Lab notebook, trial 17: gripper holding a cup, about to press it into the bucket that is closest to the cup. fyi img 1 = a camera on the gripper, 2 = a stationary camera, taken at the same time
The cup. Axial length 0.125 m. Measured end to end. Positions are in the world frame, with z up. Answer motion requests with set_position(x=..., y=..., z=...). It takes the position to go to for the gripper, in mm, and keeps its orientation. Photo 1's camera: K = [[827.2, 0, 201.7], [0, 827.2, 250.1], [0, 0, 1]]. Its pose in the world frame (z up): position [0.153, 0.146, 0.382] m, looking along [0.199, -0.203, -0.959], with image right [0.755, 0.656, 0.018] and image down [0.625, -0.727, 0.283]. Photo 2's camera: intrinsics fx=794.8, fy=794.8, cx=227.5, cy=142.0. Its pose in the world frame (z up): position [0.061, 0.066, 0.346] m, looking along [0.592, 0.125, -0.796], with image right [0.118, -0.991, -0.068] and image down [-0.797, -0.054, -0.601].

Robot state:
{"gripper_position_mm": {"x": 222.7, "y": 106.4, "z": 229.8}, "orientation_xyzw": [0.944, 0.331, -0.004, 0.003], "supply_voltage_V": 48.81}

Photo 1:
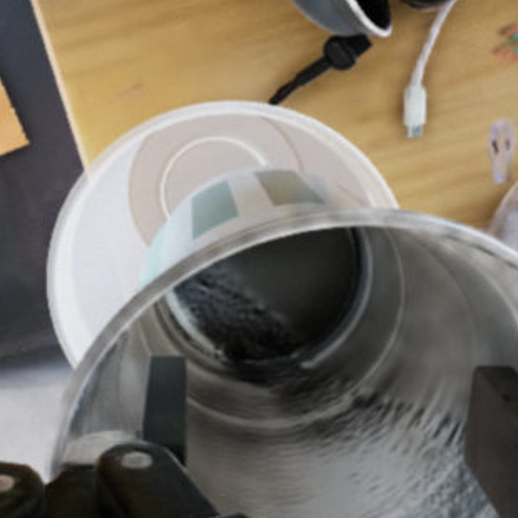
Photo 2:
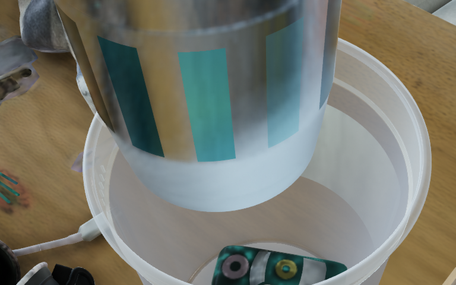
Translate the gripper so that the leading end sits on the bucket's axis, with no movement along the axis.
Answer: set_position(x=221.2, y=94.8, z=229.8)
